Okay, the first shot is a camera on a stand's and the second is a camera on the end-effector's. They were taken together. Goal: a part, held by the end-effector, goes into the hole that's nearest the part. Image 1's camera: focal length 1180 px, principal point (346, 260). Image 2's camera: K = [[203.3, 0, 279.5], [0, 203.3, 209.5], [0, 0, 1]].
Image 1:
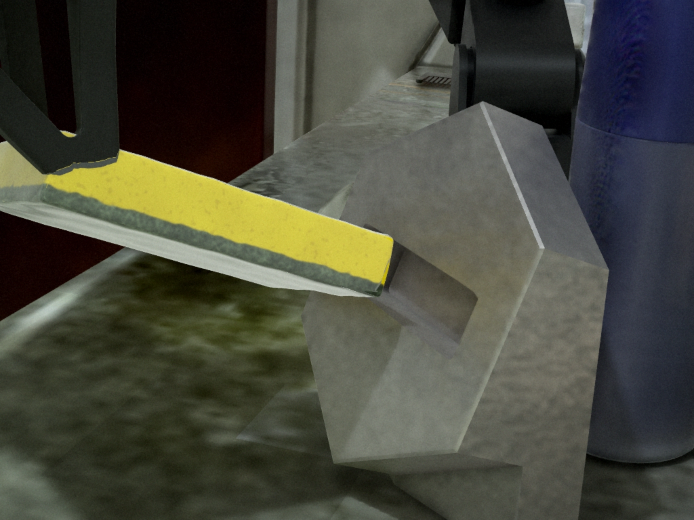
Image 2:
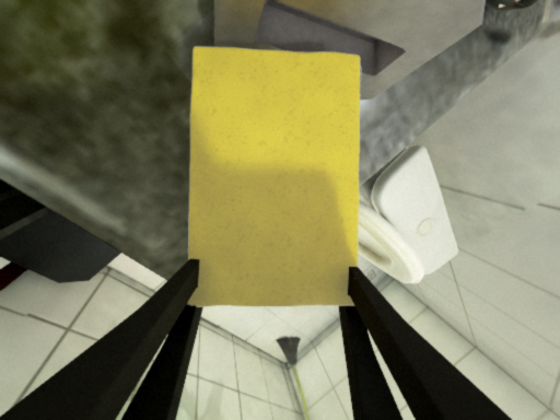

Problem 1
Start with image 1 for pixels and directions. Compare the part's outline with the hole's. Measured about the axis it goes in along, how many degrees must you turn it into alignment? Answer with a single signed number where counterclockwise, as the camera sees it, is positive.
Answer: -17 degrees

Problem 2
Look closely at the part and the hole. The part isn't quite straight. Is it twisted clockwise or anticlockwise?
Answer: anticlockwise

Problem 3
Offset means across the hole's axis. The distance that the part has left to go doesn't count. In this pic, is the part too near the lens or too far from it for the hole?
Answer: Too far
